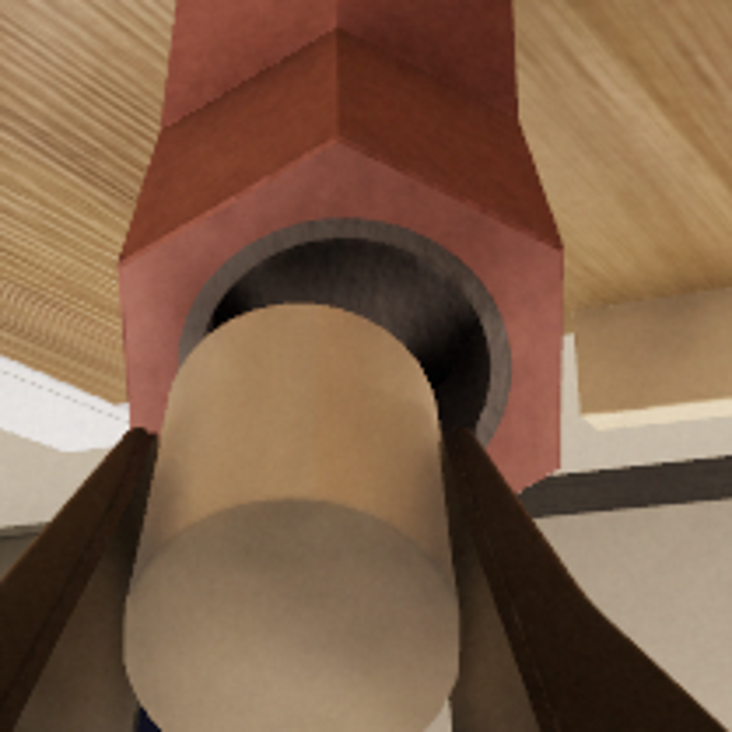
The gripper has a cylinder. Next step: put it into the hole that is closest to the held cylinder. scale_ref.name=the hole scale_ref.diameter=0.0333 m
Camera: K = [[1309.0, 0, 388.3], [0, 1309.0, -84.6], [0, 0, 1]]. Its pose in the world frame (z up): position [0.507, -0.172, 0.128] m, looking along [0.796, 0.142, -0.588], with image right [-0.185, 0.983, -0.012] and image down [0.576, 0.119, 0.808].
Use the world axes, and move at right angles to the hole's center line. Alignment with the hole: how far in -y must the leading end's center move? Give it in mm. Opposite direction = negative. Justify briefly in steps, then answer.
Move right ≈ 4.6 mm, along [-0.14, 0.99, -0.03]
Move away from the camera ≈ -1.5 mm, along [0.75, 0.13, 0.64]
y: 4.6 × 0.99 + -1.5 × 0.13 = 4.4 mm
=> -4.4
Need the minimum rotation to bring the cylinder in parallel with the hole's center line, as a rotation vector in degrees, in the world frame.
[0, 0, 0]
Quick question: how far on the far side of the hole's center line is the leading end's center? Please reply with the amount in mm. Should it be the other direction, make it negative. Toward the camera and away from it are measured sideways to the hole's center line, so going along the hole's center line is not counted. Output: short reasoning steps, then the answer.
Leading end at (302, 423), hole at (345, 372)
Gap along the axis ≈ 7.2 mm
Pushed straight in, it lands at (304, 384)
Its miss has a component of 12.0 px away from the camera
Scale that way ≈ 7.87 px/mm
Offset = 12.0 / 7.87 = 1.5 mm
=> 1.5
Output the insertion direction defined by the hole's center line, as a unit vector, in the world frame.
[0.64, 0.07, -0.76]
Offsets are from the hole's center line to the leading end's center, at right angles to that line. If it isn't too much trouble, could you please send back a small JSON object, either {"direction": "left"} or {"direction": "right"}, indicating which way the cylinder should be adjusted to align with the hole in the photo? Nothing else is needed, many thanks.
{"direction": "right"}
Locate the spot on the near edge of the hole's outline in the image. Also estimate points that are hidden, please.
(347, 237)
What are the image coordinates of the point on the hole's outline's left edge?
(196, 373)
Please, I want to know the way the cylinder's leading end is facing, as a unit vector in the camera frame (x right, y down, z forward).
[-0.03, -0.25, 0.97]
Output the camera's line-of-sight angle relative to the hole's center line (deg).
33
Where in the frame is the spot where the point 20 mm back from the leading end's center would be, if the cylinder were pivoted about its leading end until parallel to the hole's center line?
(297, 557)
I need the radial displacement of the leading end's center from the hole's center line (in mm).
4.9
